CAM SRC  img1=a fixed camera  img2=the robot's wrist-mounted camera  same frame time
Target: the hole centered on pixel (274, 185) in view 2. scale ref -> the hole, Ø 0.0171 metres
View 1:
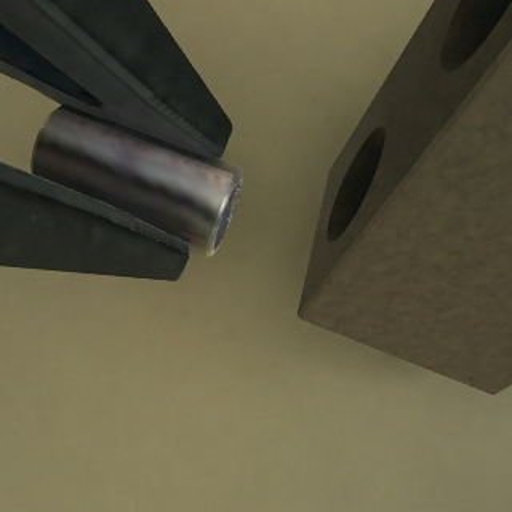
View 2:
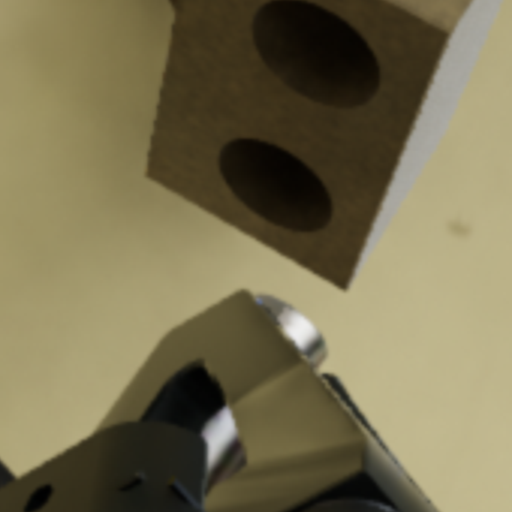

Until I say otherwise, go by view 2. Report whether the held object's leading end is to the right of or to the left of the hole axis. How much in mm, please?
right, 11.3 mm

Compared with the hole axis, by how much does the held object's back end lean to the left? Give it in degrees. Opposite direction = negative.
4.2

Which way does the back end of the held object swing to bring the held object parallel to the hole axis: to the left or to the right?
right

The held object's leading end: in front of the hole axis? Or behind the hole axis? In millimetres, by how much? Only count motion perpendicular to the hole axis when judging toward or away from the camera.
behind, 1.8 mm

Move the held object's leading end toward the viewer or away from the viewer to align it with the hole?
toward

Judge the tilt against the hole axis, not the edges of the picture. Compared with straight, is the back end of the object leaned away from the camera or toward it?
Away from the camera

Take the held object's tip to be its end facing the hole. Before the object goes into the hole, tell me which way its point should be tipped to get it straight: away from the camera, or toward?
Away
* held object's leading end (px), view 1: [228, 214]
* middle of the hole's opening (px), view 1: [354, 185]
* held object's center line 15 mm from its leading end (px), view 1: [122, 173]
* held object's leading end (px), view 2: [289, 324]
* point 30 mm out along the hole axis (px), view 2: [157, 358]
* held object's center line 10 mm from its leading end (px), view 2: [243, 385]
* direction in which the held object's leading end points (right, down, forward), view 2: [0.60, -0.67, 0.44]
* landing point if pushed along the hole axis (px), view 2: [343, 240]
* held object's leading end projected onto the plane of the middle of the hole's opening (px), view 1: [332, 257]

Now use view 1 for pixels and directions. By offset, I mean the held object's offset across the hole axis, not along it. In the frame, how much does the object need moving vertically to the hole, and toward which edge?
9.9 mm, toward the top edge

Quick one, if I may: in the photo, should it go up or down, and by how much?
Up, 9.9 mm

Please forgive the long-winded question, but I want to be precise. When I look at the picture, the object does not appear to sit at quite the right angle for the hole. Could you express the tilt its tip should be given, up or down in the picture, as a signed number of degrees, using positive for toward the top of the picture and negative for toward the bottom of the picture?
-1.6°

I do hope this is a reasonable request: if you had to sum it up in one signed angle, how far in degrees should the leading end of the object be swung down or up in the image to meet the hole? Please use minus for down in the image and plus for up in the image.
-1.6°
